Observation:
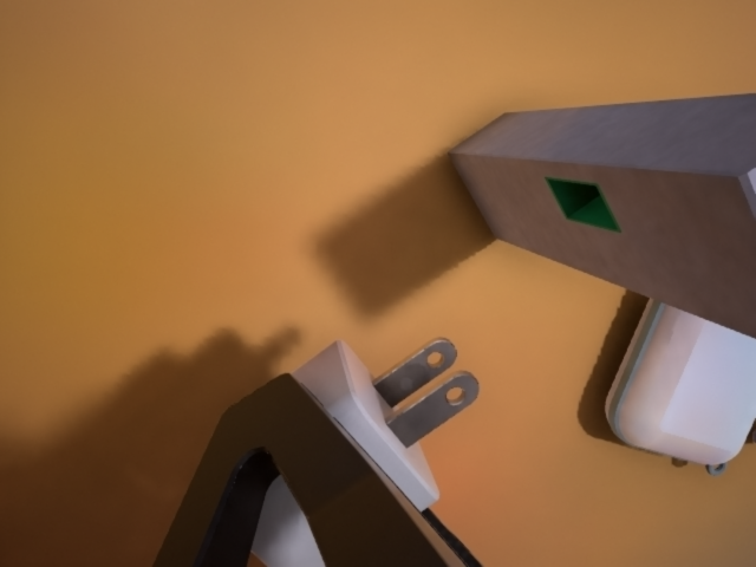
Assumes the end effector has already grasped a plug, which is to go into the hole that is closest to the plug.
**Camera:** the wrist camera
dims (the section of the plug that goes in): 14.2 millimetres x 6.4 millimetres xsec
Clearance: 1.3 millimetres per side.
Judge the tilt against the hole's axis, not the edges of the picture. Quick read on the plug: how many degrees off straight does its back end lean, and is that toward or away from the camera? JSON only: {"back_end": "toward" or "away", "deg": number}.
{"back_end": "away", "deg": 7}

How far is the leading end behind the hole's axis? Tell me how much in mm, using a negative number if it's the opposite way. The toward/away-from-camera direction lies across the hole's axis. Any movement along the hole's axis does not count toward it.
-0.8

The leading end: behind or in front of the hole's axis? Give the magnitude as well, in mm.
In front, 0.8 mm

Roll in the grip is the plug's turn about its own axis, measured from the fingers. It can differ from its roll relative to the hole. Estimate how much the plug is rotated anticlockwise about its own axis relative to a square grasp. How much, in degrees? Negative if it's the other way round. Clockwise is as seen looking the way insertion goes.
12

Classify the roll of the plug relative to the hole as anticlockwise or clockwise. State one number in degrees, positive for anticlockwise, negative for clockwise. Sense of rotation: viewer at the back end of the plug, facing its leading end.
-5

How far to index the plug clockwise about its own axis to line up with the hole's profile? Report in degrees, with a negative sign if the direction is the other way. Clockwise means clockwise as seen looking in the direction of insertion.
-5
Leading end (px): (464, 360)
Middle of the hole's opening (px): (580, 203)
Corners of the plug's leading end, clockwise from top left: (445, 332), (459, 352), (485, 391), (469, 369)
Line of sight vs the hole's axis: 68 deg
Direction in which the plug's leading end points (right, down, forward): [0.81, -0.58, -0.06]
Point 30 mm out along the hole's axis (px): (444, 297)
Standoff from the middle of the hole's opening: 33.6 mm
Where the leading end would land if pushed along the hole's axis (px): (619, 251)
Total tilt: 7 deg
